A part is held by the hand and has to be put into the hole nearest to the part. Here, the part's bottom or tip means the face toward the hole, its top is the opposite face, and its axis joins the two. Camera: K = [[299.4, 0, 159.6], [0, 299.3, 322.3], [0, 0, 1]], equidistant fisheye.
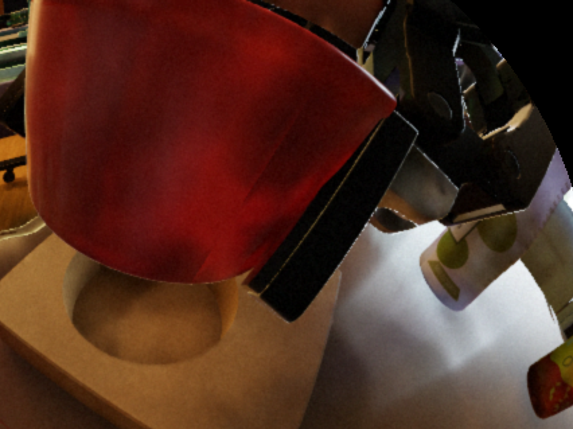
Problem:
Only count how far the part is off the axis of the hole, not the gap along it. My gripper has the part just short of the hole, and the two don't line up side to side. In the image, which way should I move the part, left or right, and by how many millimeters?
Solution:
Right, 0.9 mm
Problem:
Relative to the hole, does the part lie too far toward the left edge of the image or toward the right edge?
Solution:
It lies too far toward the left edge.
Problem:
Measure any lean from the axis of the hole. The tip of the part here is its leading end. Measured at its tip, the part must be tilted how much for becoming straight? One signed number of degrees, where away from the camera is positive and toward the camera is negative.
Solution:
-3°
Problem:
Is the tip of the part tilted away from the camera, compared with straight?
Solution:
Yes
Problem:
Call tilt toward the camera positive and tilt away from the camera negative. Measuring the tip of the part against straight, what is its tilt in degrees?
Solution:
-3°
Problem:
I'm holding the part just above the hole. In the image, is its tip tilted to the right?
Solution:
No
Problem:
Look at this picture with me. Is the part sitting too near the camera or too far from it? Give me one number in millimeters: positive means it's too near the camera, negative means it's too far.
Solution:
+3.5 mm
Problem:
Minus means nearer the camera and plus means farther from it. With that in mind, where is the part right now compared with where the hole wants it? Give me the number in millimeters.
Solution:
-3.5 mm
